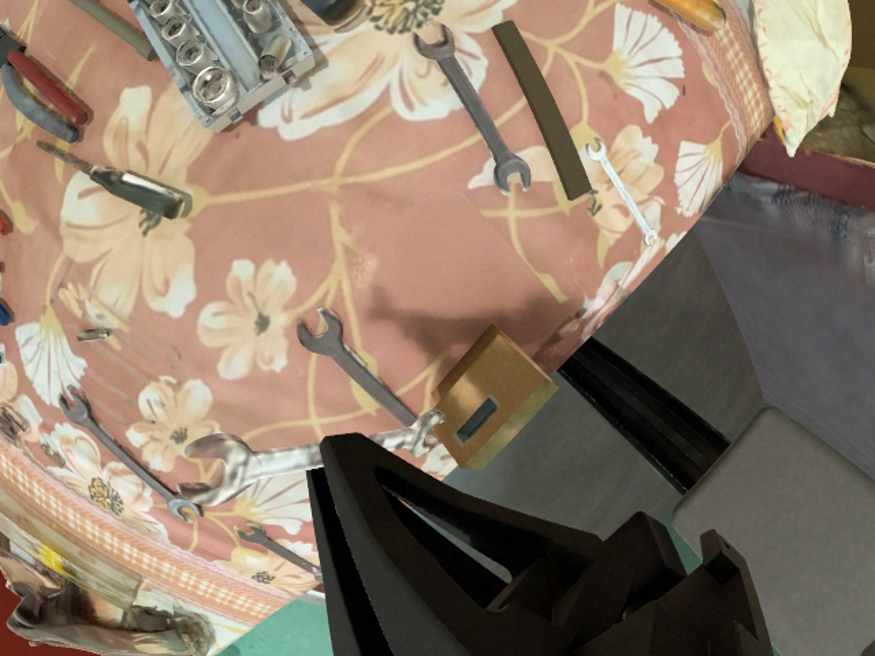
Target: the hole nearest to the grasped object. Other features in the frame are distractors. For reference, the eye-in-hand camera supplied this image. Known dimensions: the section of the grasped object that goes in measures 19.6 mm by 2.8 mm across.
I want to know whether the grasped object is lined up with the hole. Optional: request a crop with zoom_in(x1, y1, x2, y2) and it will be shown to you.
zoom_in(340, 340, 550, 550)
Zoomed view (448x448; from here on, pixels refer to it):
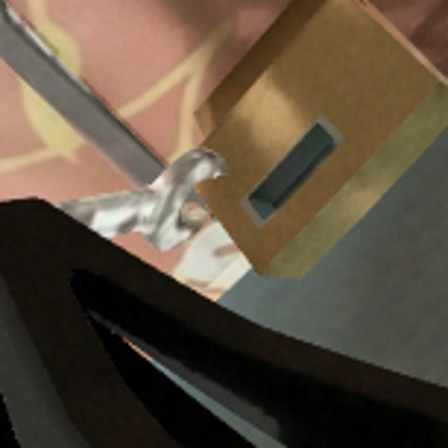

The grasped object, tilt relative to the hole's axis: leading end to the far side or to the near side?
Far side

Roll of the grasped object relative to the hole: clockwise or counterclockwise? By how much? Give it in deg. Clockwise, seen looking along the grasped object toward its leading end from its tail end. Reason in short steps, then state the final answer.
Across its leading end, its midline runs from (200, 224) to (226, 160)
Matched to the hole, that would run from (192, 217) to (233, 167)
So it's rolled about 17° counterclockwise
So: Counterclockwise, 17°

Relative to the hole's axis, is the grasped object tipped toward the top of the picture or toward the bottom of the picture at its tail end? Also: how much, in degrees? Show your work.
Leading end at (213, 192)
30 mm back along its center line: (110, 214)
If it were straight, that would be at (104, 165)
The difference has a component of 44.6 px toward the bottom of the picture
At about 6.34 px/mm, that's 44.6 / 6.34 = 7.0 mm
Its tail end leans asin(7.0 / 30) = 13° that way, so its leading end points toward the top of the picture
So: Down, 13°

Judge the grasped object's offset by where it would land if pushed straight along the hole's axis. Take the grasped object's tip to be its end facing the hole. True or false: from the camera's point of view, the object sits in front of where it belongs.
True

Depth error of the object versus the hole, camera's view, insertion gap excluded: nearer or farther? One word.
nearer
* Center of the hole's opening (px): (290, 172)
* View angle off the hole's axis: 31°
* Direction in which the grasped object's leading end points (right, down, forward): [0.53, 0.10, 0.84]
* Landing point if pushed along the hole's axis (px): (296, 212)
